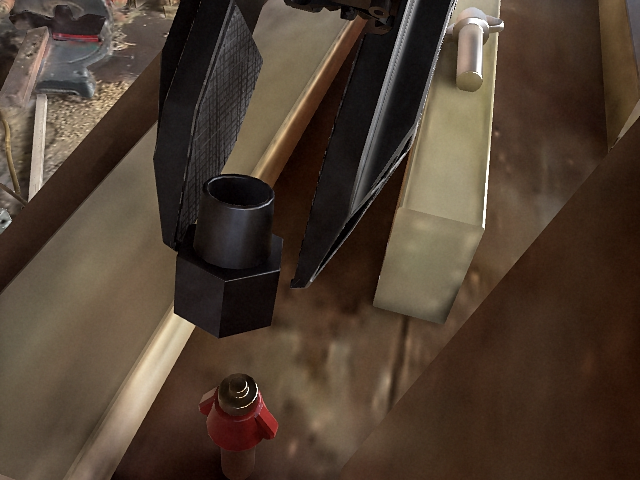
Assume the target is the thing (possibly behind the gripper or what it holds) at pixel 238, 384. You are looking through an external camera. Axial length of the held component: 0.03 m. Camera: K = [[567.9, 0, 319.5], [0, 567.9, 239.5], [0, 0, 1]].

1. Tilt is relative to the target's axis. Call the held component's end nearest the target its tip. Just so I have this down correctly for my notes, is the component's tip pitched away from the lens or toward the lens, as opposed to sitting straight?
Toward
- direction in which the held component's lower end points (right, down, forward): [-0.18, 0.83, 0.53]
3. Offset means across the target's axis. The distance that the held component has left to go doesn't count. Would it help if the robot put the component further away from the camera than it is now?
No
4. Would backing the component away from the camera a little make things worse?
Yes
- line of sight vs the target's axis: 30 deg
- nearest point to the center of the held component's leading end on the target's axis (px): [238, 312]
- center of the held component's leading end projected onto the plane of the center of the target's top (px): [227, 375]
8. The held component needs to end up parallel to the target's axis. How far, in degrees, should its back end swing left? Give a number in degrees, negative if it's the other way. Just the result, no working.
6
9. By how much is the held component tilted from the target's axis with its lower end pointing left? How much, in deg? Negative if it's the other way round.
6
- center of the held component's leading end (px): [226, 302]
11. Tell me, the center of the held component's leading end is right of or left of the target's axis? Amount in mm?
3 mm left
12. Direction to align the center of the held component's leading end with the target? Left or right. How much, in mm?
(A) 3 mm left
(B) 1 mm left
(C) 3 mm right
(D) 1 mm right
C
